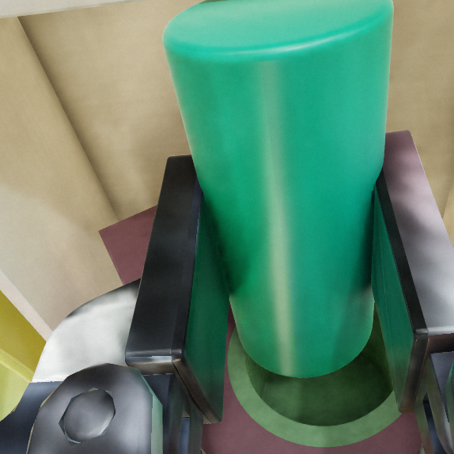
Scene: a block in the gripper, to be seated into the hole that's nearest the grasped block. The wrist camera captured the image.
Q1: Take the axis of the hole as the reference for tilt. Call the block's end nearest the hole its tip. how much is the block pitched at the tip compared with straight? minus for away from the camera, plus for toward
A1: +4°
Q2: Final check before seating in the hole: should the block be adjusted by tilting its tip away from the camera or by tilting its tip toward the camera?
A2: It should be adjusted by tilting its tip 4° away from the camera.
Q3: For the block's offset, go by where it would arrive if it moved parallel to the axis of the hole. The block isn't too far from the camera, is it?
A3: Yes, it is.
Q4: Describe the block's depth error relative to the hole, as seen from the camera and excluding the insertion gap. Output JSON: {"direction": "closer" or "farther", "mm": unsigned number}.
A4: {"direction": "farther", "mm": 4.0}
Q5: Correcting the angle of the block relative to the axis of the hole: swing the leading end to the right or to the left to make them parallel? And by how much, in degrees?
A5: 1 degree left
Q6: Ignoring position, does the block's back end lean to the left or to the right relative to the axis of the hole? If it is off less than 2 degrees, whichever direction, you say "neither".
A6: neither
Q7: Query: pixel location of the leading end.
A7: (304, 320)
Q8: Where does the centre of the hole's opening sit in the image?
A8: (322, 348)
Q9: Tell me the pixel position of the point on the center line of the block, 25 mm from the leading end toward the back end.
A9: (293, 232)
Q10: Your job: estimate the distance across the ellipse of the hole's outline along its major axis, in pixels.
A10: 158
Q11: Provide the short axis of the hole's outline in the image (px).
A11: 139
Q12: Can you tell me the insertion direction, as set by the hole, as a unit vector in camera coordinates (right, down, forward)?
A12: [0.11, 0.68, 0.73]
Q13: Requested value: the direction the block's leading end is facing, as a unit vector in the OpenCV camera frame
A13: [0.13, 0.73, 0.67]
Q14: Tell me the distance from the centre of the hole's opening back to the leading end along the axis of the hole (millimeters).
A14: 5.0
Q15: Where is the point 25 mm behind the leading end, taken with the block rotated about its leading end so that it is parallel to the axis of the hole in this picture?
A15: (296, 239)
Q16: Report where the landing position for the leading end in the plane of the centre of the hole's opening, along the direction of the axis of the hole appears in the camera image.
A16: (305, 333)
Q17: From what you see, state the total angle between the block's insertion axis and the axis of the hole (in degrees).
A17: 4
